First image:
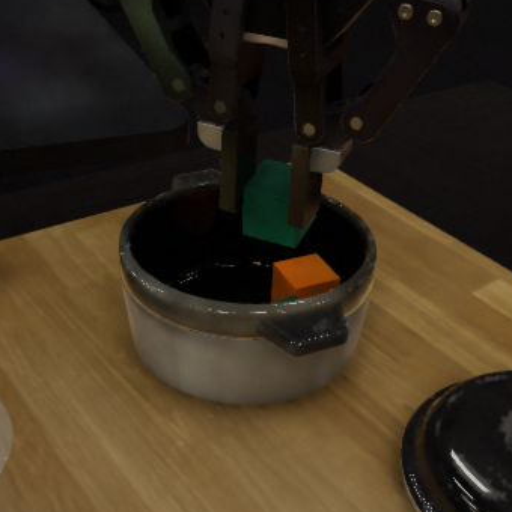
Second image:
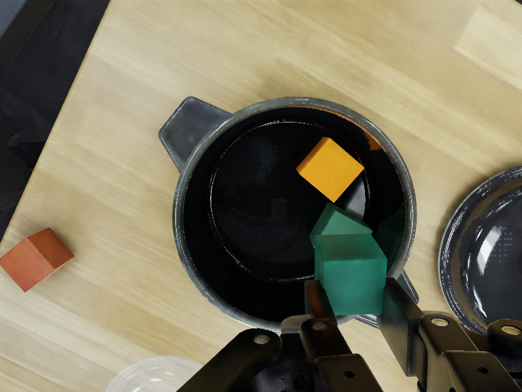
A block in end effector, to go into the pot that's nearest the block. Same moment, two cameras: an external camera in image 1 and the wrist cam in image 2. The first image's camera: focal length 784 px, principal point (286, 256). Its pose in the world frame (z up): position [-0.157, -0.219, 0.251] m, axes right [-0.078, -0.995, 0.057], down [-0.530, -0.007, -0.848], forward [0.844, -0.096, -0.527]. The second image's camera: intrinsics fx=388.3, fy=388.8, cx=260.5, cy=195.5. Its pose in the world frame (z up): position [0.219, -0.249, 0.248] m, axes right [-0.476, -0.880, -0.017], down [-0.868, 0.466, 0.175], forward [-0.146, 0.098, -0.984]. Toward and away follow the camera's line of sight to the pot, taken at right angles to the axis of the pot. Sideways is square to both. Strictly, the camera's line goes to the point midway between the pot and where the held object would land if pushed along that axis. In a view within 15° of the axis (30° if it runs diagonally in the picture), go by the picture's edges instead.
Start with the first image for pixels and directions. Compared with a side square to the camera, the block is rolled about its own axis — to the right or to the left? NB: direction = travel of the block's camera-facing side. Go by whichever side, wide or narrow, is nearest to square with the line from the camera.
Left
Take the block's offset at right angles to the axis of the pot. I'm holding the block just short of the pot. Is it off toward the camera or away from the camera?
It's off toward the camera.
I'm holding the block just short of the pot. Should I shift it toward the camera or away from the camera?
I should shift it away from the camera.
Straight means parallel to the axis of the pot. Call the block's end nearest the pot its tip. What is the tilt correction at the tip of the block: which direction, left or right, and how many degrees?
Left, 2.7°
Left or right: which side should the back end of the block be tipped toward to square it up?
Right
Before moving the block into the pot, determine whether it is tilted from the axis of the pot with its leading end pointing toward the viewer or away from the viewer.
Away
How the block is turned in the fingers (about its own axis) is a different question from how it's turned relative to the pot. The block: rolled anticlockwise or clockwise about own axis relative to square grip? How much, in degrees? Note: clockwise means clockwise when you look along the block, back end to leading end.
Clockwise, 0.3°
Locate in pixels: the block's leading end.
(279, 226)
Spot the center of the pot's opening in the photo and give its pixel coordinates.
(249, 234)
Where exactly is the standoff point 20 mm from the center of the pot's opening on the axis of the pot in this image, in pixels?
(250, 198)
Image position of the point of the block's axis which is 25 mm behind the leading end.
(280, 179)
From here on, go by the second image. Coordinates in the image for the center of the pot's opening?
(294, 222)
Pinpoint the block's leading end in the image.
(341, 258)
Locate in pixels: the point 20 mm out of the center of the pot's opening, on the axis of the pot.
(297, 233)
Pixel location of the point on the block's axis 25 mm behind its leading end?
(353, 287)
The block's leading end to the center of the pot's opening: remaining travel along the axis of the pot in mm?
17 mm
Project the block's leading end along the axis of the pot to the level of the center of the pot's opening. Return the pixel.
(335, 247)
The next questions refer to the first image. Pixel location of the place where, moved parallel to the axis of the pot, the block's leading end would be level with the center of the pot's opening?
(277, 258)
